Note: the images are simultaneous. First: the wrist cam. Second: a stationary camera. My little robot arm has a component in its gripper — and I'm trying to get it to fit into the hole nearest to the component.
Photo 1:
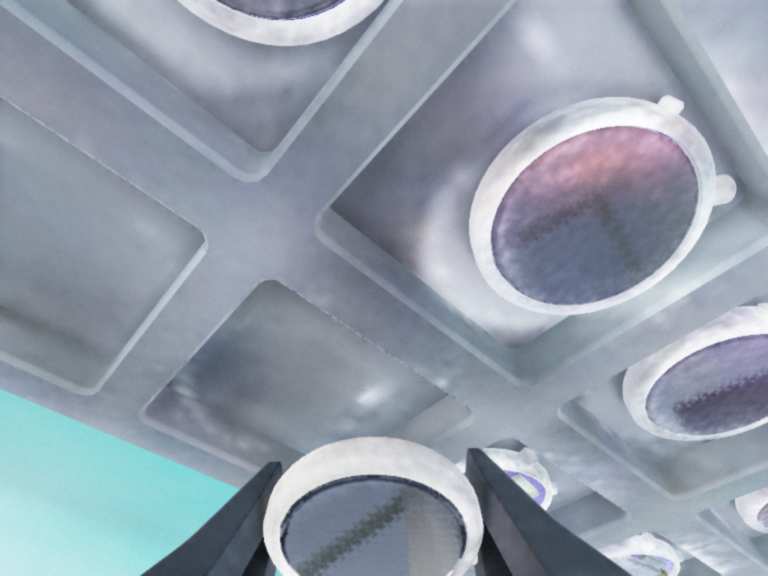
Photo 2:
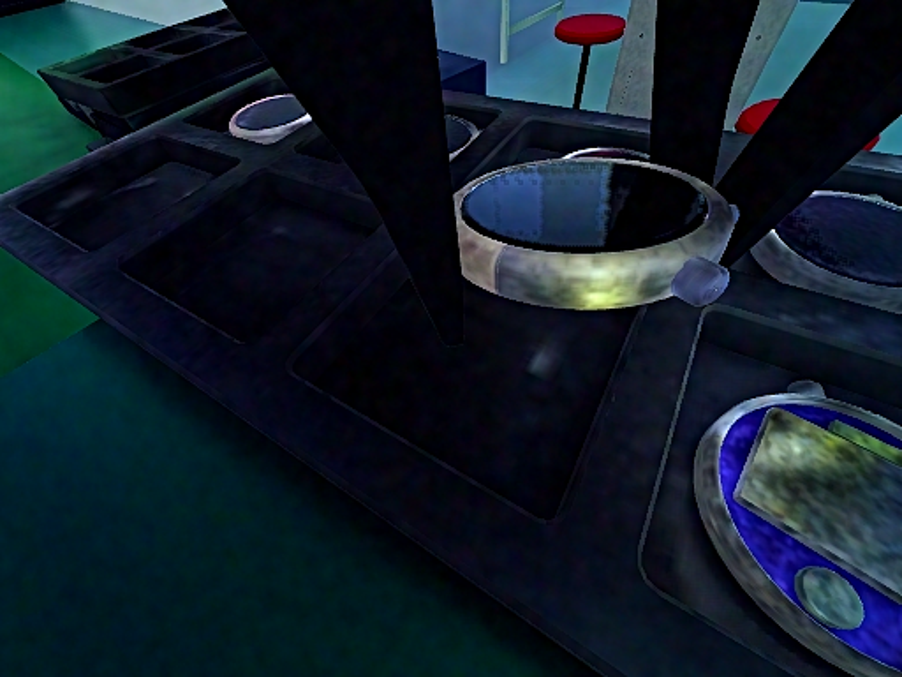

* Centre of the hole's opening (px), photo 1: (307, 417)
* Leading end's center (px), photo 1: (373, 510)
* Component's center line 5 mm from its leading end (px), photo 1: (373, 531)
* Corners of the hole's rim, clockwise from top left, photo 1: (265, 273), (482, 416), (332, 506), (134, 418)
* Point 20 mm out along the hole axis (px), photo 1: (293, 492)
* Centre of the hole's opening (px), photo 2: (473, 324)
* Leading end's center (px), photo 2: (568, 241)
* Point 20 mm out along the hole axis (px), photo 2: (469, 257)
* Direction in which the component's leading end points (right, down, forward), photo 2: [0.10, 0.75, 0.66]
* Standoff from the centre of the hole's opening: 22.1 mm
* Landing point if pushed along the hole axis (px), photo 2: (551, 319)
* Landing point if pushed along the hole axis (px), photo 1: (376, 425)
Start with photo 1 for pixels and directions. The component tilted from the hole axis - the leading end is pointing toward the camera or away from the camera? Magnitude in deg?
12° away
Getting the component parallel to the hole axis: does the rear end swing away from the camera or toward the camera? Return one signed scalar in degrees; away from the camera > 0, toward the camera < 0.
12
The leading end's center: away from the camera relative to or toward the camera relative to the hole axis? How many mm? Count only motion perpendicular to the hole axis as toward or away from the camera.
1.0 mm away
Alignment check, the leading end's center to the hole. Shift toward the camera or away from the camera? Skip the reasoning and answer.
Toward
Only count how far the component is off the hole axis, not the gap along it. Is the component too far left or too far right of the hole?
right
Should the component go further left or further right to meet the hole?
left
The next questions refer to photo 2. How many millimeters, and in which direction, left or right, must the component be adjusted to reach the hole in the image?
17.7 mm, left
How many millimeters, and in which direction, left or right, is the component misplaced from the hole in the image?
17.7 mm, right
